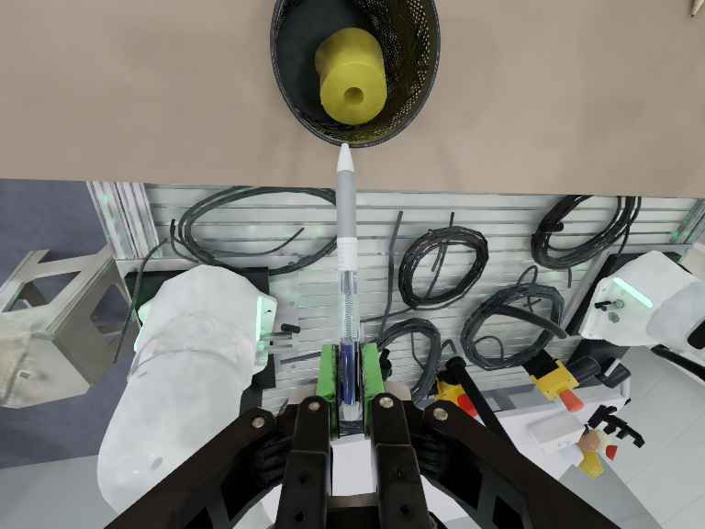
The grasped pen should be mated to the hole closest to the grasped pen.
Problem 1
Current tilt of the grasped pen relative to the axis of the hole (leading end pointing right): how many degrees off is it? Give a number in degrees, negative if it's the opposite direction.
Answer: 1

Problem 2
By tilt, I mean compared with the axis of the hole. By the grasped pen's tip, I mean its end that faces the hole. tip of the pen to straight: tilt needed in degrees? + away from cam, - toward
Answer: +23°

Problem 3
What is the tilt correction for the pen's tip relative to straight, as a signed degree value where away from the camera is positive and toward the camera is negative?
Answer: +23°

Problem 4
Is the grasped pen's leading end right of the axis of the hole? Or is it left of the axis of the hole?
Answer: left

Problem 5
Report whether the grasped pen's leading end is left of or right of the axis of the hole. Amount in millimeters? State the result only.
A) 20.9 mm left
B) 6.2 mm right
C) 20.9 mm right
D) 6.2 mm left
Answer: D

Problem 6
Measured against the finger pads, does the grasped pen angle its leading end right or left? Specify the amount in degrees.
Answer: 0°

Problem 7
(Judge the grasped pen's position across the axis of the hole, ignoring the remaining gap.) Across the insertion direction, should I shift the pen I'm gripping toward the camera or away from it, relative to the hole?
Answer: I should shift it away from the camera.

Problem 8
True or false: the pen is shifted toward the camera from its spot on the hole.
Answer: True

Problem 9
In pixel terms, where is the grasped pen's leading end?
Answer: [344, 144]

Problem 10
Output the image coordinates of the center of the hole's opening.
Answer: [353, 96]

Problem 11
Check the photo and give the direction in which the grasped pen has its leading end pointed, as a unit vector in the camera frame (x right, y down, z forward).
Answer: [-0.02, -1.00, 0.04]

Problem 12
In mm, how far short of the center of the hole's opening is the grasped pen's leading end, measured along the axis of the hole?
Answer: 41.1 mm

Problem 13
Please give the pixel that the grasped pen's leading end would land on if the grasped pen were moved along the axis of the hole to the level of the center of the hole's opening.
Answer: [343, 93]
